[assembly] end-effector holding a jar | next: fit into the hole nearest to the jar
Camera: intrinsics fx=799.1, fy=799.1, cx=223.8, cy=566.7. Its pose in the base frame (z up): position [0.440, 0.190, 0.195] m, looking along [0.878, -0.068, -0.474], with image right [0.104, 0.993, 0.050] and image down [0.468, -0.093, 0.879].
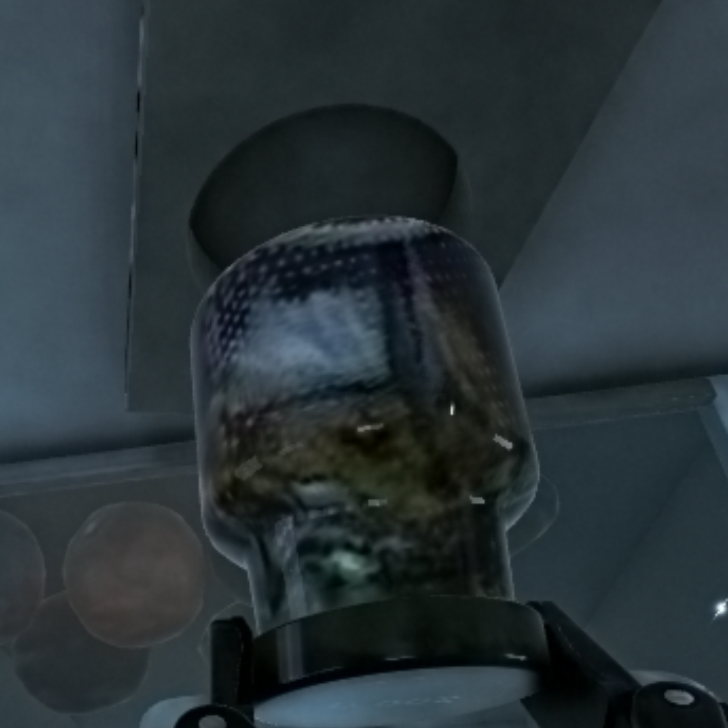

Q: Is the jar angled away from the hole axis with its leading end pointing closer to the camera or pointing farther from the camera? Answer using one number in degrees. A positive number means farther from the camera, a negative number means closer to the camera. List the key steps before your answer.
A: If it were straight, the jar would be seen about 46° from end-on
It's seen about 53° from end-on
Its rear end leans 53 - 46 = 7° farther from the camera, so its leading end points closer to the camera
Final answer: -7
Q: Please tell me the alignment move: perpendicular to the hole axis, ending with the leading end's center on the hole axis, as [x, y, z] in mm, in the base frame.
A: [4.5, 1.0, 0.0]
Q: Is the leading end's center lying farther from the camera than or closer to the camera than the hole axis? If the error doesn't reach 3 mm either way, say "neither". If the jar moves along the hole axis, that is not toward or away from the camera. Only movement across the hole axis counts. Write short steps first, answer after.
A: Leading end at [338, 320], hole at [327, 242]
Gap along the axis ≈ 31.8 mm
Pushed straight in, it lands at [323, 228]
Its miss has a component of 14.6 px closer to the camera
Scale that way ≈ 3.19 px/mm
Offset = 14.6 / 3.19 = 4.6 mm
Final answer: Closer
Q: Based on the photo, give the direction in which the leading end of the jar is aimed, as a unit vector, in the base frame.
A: [-0.13, -0.01, -0.99]
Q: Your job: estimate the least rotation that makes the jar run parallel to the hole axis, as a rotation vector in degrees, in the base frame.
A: [1, -7, 0]
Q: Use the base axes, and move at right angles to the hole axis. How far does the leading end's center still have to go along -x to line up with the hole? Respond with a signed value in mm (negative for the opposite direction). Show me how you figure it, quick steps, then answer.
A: Move right ≈ 0.4 mm, along [-0.14, 0.99, 0.00]
Move farther from the camera ≈ 4.6 mm, along [0.99, 0.14, 0.00]
x: 0.4 × -0.14 + 4.6 × 0.99 = 4.5 mm
Final answer: -4.5
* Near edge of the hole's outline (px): [306, 109]
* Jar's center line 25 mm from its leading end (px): [351, 412]
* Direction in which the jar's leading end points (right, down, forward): [-0.07, -0.93, 0.36]
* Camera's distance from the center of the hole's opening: 22.5 cm
